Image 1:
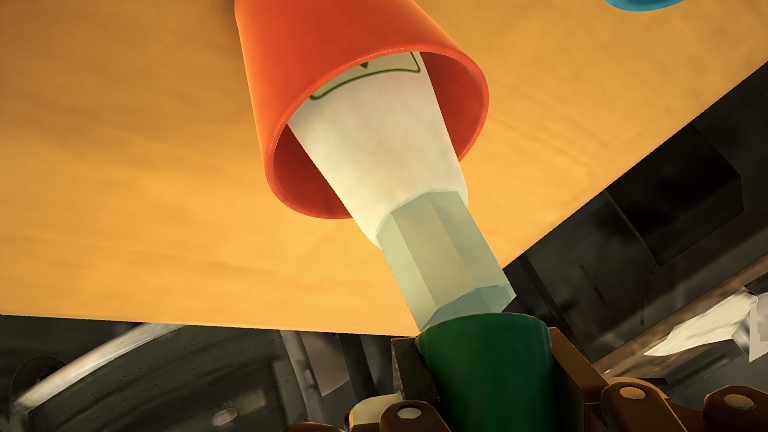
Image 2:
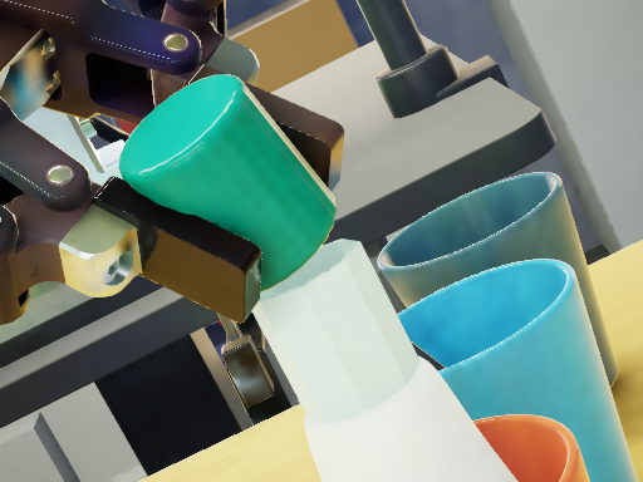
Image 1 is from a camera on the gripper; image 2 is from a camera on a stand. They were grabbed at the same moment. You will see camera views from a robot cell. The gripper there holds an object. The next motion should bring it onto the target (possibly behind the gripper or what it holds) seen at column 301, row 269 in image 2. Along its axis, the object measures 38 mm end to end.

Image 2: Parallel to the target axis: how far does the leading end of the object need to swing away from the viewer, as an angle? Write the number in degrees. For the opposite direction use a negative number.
-16
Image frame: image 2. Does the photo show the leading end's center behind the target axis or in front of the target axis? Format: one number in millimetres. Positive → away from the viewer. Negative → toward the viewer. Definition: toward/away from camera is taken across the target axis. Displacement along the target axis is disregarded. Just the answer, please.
+2
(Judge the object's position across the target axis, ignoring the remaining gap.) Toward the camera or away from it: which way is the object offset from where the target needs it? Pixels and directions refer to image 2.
Away
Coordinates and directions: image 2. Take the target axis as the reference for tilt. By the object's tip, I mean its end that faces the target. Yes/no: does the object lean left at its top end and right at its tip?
yes
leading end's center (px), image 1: (480, 332)
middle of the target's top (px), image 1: (468, 313)
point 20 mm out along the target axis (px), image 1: (503, 380)
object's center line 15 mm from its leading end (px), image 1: (488, 390)
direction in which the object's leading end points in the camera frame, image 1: [-0.06, -0.88, 0.48]
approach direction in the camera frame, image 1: [-0.37, -0.77, 0.52]
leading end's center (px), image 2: (276, 244)
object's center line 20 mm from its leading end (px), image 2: (225, 182)
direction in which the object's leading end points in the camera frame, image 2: [0.54, 0.69, 0.48]
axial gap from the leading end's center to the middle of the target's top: 7 mm
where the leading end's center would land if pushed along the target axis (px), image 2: (290, 272)
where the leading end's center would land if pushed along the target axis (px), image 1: (467, 309)
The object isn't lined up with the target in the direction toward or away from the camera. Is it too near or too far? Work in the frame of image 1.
Too near
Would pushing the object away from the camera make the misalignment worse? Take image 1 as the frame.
No
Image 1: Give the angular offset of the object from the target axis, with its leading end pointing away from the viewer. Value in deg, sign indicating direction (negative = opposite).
0
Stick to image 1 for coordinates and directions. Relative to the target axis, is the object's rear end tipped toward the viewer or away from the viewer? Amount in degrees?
0°
